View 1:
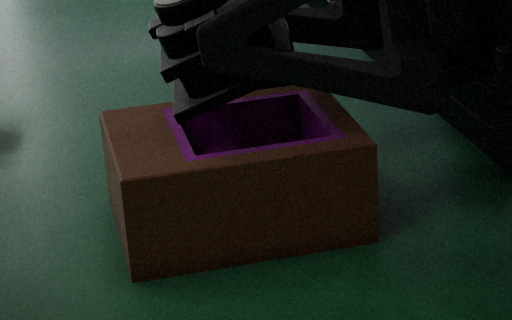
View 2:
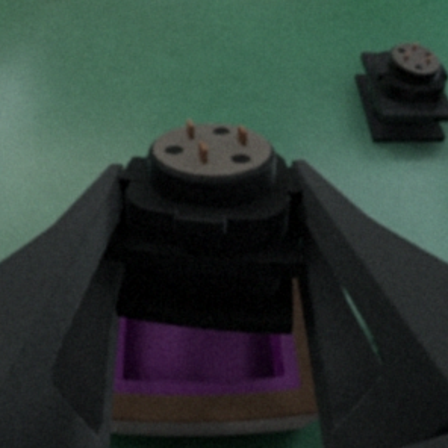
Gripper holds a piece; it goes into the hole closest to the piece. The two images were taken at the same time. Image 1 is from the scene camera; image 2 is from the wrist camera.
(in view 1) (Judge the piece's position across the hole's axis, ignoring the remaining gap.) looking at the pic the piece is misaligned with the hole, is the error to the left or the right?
to the left
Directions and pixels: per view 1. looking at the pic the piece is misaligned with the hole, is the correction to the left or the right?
to the right
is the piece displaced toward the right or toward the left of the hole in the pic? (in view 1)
toward the left
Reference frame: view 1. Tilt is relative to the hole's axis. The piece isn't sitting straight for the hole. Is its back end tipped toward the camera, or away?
Toward
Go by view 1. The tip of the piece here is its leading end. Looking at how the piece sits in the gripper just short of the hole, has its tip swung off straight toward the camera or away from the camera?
Its tip has swung 5° away from the camera.
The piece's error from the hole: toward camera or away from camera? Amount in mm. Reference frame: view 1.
Away from camera, 2 mm.
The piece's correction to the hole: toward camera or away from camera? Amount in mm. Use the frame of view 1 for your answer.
Toward camera, 2 mm.
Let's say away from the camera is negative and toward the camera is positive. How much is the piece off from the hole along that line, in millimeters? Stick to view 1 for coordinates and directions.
-2 mm
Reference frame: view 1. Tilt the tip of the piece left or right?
Left
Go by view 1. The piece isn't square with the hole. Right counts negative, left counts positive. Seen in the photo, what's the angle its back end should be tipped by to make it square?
-21°
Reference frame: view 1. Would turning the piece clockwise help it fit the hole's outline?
No.
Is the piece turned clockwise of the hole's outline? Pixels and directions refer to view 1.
Yes.
